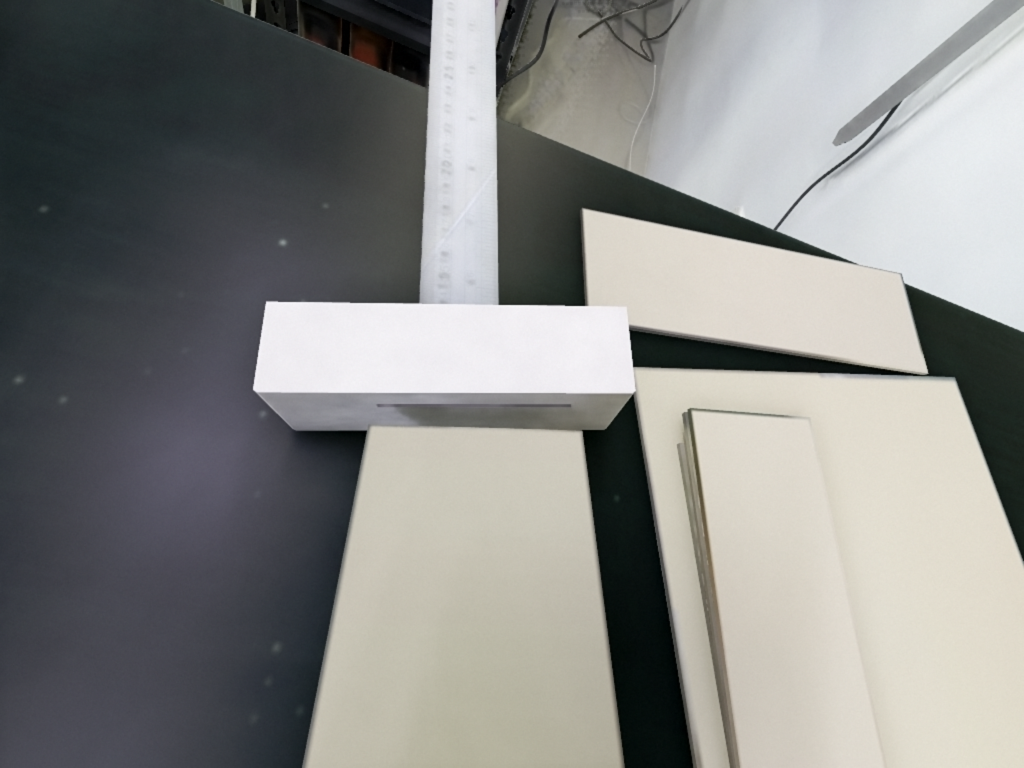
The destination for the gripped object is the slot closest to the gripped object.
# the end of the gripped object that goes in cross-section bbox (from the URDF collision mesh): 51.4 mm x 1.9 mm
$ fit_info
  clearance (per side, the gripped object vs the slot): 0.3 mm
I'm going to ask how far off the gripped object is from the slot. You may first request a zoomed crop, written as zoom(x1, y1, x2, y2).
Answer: zoom(60, 198, 630, 768)
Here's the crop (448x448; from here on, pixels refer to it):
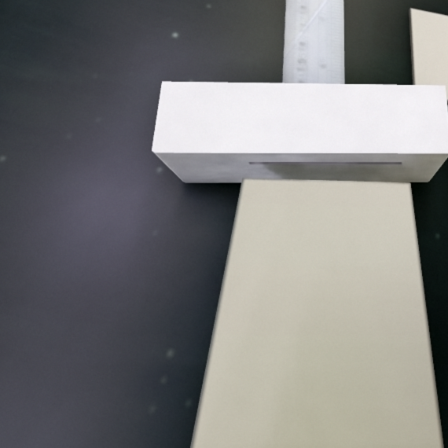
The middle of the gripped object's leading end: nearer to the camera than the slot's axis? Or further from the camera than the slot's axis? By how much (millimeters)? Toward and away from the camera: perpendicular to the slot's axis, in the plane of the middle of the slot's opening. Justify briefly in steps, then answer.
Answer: Leading end at (327, 182), slot at (326, 163)
Gap along the axis ≈ 10.1 mm
Pushed straight in, it lands at (327, 151)
Its miss has a component of 11.9 px nearer to the camera
Scale that way ≈ 1.03 px/mm
Offset = 11.9 / 1.03 = 11.6 mm
Answer: nearer, 11.6 mm
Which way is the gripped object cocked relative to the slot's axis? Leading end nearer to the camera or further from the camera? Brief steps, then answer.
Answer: If it were straight, the gripped object would be seen about 73° from end-on
It's seen about 52° from end-on
Its rear end leans 73 - 52 = 21° nearer to the camera, so its leading end points further from the camera
Answer: further
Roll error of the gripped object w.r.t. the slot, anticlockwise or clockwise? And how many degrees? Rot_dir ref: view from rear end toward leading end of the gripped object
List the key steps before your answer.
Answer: Across its leading end, its midline runs from (242, 179) to (409, 184)
Matched to the slot, that would run from (243, 180) to (410, 183)
So it's rolled about 1° clockwise
Answer: clockwise, 1°
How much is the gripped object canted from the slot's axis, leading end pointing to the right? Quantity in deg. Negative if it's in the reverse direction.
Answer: +1
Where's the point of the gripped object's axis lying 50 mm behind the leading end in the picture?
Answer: (322, 352)
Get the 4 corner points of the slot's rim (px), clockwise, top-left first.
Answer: (248, 161), (403, 162), (401, 164), (249, 164)
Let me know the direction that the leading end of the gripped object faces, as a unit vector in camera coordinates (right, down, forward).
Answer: [-0.02, -0.74, 0.67]
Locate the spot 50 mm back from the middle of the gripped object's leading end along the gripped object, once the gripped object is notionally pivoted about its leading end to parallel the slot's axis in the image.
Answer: (327, 361)
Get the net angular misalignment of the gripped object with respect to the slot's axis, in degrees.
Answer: 21°
